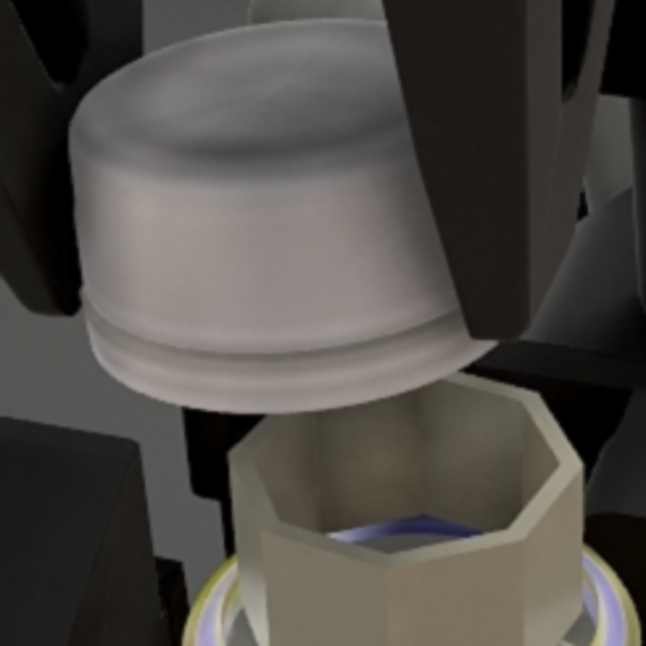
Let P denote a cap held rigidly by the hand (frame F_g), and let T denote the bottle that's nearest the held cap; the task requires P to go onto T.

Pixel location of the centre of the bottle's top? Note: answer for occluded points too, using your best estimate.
(404, 459)
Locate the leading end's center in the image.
(308, 307)
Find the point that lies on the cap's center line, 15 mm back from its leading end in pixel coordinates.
(283, 103)
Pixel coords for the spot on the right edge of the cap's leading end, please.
(526, 285)
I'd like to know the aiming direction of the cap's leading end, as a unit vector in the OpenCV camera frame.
[0.09, 0.90, 0.42]
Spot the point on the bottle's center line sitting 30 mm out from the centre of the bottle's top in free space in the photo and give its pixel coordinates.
(389, 59)
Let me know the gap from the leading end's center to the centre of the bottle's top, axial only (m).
0.0081 m
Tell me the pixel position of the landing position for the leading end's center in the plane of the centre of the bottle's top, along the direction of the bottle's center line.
(314, 406)
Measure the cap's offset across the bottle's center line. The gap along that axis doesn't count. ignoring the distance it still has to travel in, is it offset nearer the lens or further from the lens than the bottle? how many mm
further from the lens, 6.9 mm
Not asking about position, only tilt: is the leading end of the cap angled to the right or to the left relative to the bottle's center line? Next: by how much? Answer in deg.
Right, 3°
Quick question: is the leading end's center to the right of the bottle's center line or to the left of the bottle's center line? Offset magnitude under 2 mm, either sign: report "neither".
Left
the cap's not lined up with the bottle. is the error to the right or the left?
to the left
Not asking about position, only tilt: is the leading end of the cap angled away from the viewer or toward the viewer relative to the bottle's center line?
Toward
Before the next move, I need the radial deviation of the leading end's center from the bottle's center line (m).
0.0092 m
